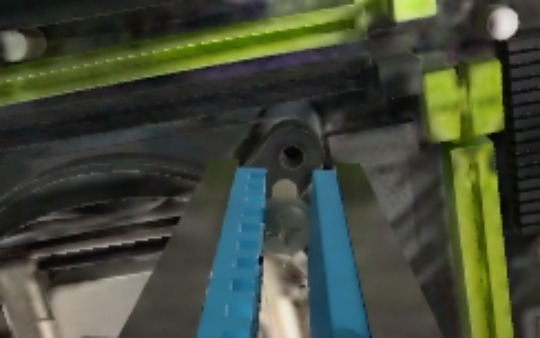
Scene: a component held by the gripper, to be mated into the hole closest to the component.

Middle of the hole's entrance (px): (292, 157)
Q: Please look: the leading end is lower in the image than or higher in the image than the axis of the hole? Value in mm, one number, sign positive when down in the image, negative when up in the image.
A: 0.5
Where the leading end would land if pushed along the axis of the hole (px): (287, 159)
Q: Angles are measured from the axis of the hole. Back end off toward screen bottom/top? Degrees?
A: Toward screen bottom, 4.2°
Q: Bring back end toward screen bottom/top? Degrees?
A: Toward screen top, 4.2°
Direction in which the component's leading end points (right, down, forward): [-0.01, -0.37, 0.93]
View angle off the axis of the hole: 14.7°
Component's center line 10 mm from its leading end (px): (284, 215)
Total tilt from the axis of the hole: 4.2°
